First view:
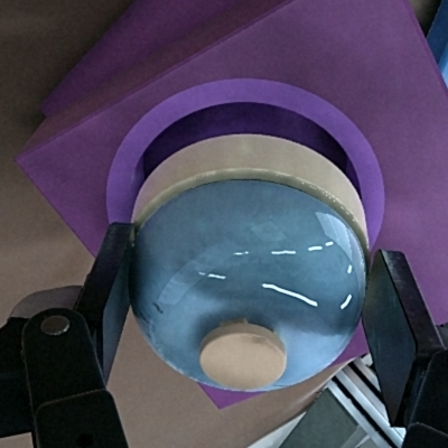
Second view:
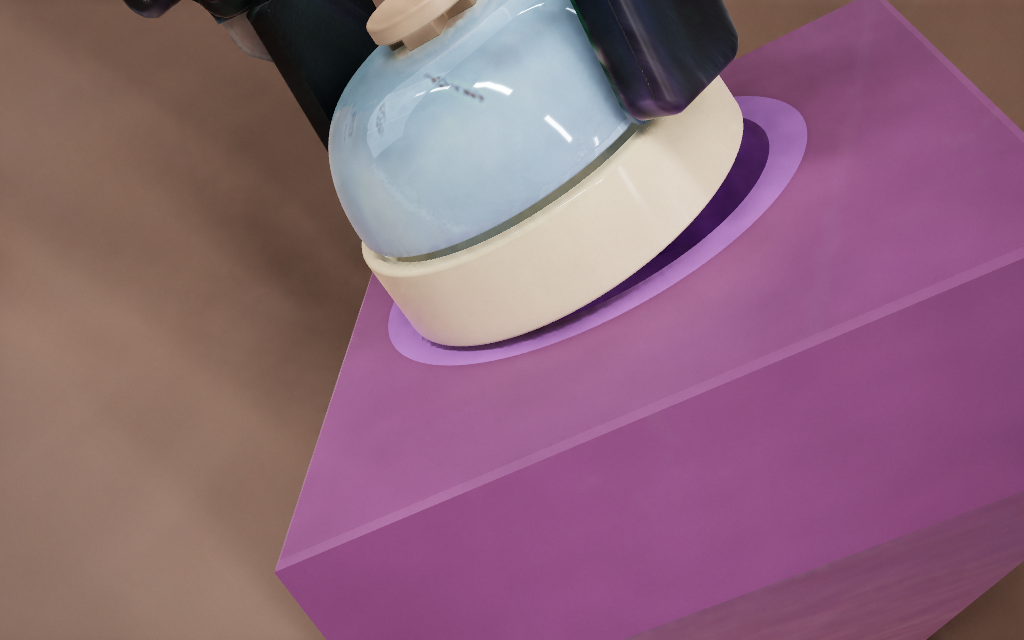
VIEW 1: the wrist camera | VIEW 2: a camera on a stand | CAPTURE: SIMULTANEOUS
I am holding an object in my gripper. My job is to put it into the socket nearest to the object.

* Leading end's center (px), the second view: (568, 209)
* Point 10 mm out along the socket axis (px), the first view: (243, 229)

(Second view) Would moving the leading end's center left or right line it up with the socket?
Right
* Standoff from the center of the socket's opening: 5 mm
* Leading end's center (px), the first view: (247, 232)
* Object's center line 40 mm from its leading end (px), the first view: (243, 344)

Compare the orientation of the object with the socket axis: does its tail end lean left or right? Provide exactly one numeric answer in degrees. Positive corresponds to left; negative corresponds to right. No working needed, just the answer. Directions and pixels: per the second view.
6

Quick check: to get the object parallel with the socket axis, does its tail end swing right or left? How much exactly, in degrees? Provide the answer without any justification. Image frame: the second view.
Right, 6 deg
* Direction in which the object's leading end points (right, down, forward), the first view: [0.07, -0.55, 0.83]
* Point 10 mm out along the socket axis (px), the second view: (561, 172)
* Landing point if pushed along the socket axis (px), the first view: (247, 223)
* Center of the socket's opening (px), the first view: (243, 210)

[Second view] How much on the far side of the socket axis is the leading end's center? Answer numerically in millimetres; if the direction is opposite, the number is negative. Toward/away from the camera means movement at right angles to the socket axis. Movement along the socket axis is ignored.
-4
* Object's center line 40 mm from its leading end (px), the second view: (435, 17)
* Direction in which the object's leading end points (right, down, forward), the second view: [0.54, 0.71, 0.45]
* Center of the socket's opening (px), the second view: (586, 219)
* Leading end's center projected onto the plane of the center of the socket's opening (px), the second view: (580, 232)

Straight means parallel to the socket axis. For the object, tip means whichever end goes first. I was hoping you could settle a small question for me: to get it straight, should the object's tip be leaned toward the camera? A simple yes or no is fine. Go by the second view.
Yes

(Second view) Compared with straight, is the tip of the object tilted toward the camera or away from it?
The tip is tilted 4° away from the camera.
